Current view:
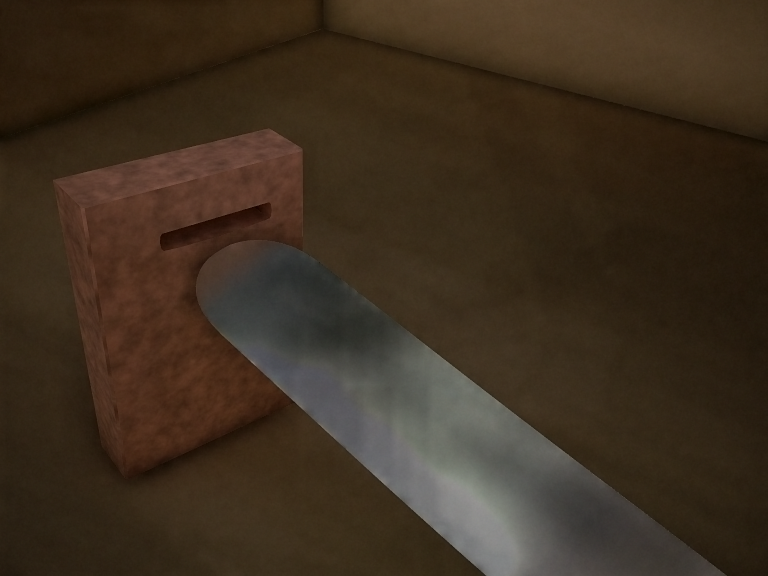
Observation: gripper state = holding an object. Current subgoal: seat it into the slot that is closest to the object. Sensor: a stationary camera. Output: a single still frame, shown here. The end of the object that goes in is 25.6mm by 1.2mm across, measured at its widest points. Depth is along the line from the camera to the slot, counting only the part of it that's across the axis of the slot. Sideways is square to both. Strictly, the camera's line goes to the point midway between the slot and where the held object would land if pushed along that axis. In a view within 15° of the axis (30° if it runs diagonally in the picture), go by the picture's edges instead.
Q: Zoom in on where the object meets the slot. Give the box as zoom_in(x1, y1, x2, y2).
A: zoom_in(160, 70, 580, 490)
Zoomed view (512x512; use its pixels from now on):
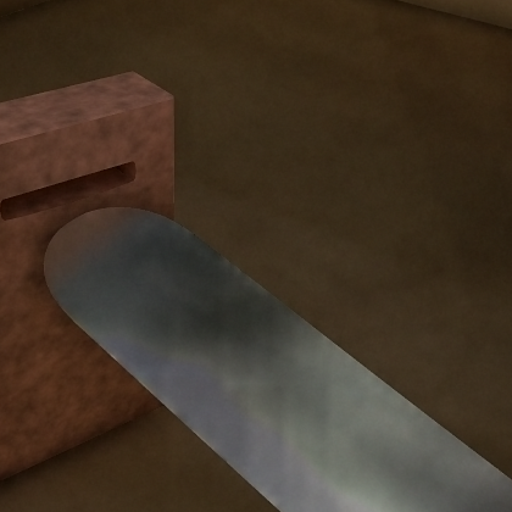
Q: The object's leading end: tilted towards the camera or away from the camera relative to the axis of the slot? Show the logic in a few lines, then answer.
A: If it were straight, the object would be seen about 40° from end-on
It's seen about 50° from end-on
Its tail end leans 50 - 40 = 10° away from the camera, so its leading end points towards the camera
Answer: towards
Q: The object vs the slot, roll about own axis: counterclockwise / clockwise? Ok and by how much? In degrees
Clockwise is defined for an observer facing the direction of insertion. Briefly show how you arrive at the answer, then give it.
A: Across its leading end, its midline runs from [45, 238] to [95, 206]
Matched to the slot, that would run from [44, 232] to [95, 211]
So it's rolled about 14° counterclockwise
Answer: counterclockwise, 14°
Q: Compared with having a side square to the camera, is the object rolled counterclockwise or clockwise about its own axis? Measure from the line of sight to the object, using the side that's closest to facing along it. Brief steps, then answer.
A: Across its leading end, its midline runs from [45, 238] to [95, 206]
Square to the camera, that would run from [50, 245] to [91, 198]
So it's rolled about 24° clockwise
Answer: clockwise
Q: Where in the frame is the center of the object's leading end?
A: [70, 222]
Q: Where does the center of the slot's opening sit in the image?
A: [71, 191]
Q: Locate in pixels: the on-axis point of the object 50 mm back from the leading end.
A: [249, 372]
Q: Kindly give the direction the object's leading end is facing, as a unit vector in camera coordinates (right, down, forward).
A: [-0.70, -0.52, 0.49]
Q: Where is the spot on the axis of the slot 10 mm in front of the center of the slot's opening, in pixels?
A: [98, 212]
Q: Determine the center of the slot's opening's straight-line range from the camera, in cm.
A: 19.7 cm
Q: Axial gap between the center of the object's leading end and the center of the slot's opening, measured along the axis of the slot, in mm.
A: 3.2 mm
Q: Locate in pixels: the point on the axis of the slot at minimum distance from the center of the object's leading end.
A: [79, 197]
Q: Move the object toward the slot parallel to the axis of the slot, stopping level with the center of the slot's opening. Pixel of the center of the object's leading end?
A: [62, 215]
